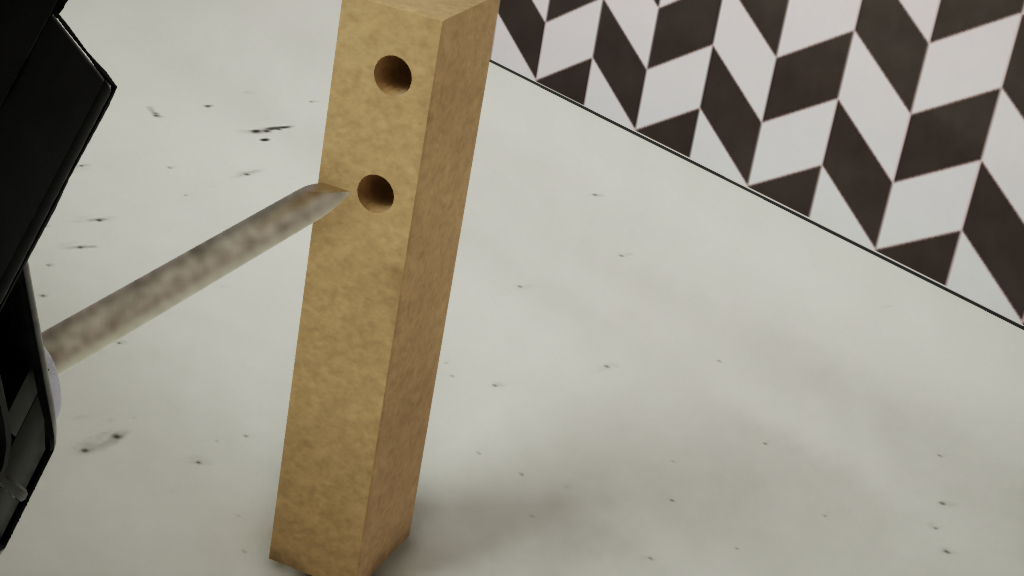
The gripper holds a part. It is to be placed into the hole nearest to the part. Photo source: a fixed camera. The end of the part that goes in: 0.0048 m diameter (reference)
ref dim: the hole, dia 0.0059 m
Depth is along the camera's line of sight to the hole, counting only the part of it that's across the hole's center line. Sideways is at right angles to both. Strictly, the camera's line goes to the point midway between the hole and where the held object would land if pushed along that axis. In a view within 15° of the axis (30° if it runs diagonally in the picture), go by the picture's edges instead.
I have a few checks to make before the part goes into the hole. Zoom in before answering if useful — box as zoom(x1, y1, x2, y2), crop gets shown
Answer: zoom(170, 60, 420, 310)
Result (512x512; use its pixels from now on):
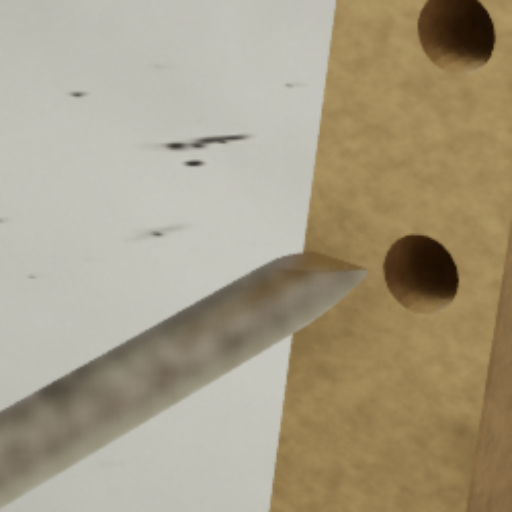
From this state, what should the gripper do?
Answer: Move the part 0.35 cm toward the bottom of the picture and 0.30 cm away from the viewer. Then slide it straight in.
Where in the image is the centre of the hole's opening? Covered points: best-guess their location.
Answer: [420, 274]
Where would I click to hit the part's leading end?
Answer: [339, 263]
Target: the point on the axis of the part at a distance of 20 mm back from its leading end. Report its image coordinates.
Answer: [188, 350]
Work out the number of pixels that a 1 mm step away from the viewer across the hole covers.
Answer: 12.1
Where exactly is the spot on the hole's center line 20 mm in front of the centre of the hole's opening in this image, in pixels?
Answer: [284, 360]
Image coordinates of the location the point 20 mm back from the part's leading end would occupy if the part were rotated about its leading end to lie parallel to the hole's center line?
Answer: [188, 353]
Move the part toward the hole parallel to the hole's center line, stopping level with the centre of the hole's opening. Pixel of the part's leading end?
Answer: [425, 212]
